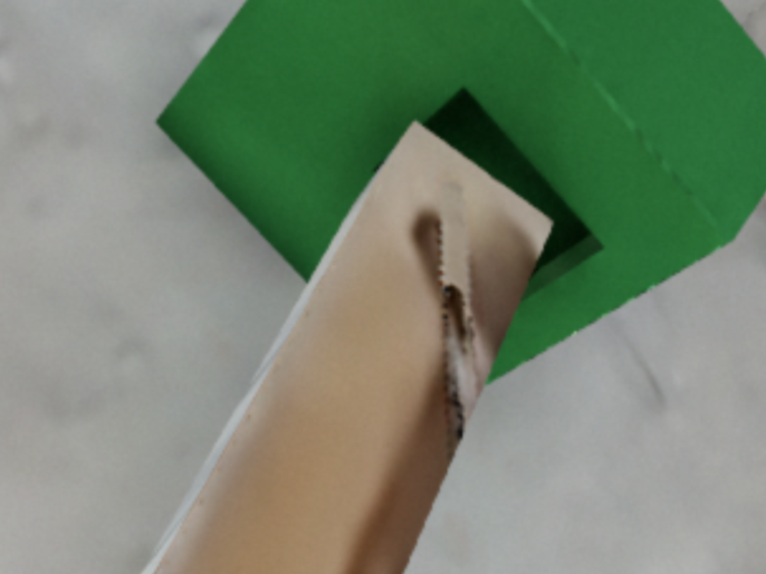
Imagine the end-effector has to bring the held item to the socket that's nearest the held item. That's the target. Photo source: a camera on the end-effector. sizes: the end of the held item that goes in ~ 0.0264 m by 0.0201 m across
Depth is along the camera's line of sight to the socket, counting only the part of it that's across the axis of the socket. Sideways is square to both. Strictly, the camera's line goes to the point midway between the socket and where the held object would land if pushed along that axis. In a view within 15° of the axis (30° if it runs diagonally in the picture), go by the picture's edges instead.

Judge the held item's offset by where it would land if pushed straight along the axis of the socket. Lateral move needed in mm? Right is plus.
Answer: 3.5 mm
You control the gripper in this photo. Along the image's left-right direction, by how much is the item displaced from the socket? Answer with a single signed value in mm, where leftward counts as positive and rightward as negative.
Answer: +3.5 mm
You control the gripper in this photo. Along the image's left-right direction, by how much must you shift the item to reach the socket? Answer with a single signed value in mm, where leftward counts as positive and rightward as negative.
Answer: -3.5 mm
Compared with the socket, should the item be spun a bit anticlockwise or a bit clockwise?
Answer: clockwise
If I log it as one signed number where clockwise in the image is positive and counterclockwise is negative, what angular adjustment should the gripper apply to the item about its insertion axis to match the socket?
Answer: 8°
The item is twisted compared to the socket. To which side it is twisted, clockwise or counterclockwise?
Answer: Counterclockwise
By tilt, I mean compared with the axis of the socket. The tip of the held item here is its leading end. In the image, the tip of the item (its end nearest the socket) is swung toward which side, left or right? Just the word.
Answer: left
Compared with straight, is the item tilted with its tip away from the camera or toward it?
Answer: It's tilted with its tip away from the camera.
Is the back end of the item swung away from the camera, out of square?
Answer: No
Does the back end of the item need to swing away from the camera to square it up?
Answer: Yes
